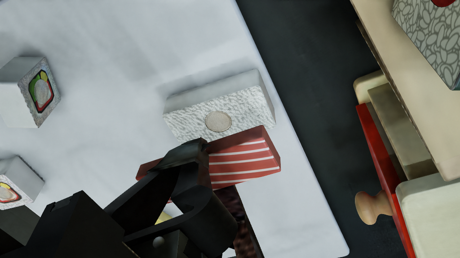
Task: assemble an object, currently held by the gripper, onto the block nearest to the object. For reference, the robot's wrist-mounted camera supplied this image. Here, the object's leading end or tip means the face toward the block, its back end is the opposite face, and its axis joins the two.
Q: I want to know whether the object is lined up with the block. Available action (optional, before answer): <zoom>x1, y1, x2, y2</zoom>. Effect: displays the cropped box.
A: <zoom>100, 0, 350, 250</zoom>
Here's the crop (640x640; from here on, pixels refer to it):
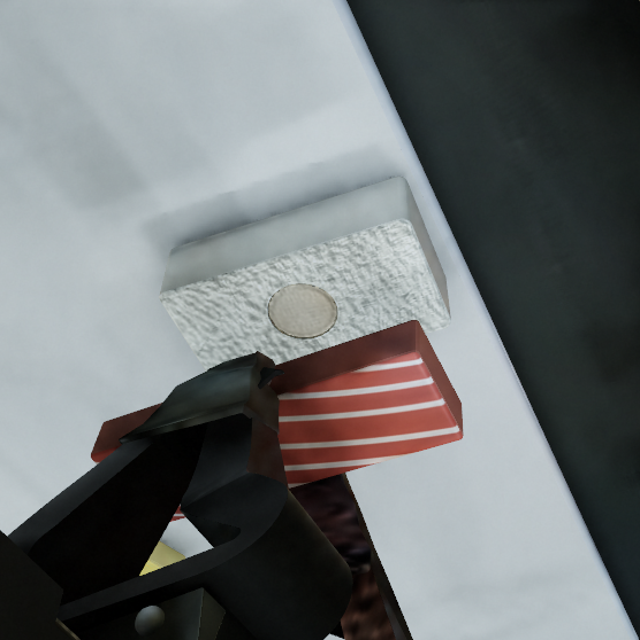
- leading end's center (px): (276,412)
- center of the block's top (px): (305,311)
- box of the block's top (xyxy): [155, 215, 453, 392]
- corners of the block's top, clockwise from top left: (155,295), (407,215), (453,327), (219,392)
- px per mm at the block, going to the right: 3.7
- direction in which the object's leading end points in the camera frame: [0.06, -0.62, 0.78]
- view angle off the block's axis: 38°
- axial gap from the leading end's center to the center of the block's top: 5.23 cm
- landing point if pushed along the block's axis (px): (294,271)

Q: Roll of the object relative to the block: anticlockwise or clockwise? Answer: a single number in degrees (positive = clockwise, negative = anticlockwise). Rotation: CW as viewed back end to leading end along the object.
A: -4

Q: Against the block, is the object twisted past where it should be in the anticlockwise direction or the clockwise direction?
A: anticlockwise

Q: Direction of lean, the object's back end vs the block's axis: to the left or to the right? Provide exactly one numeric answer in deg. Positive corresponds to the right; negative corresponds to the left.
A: -1

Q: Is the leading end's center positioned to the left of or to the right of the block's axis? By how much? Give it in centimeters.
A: left, 0.40 cm

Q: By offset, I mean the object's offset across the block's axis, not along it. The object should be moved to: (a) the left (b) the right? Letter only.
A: b

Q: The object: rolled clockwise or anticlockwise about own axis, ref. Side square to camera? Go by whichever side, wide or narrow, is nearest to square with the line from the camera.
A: anticlockwise

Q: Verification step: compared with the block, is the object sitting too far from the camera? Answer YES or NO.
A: NO

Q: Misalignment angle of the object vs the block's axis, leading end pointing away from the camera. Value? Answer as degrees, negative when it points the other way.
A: 1
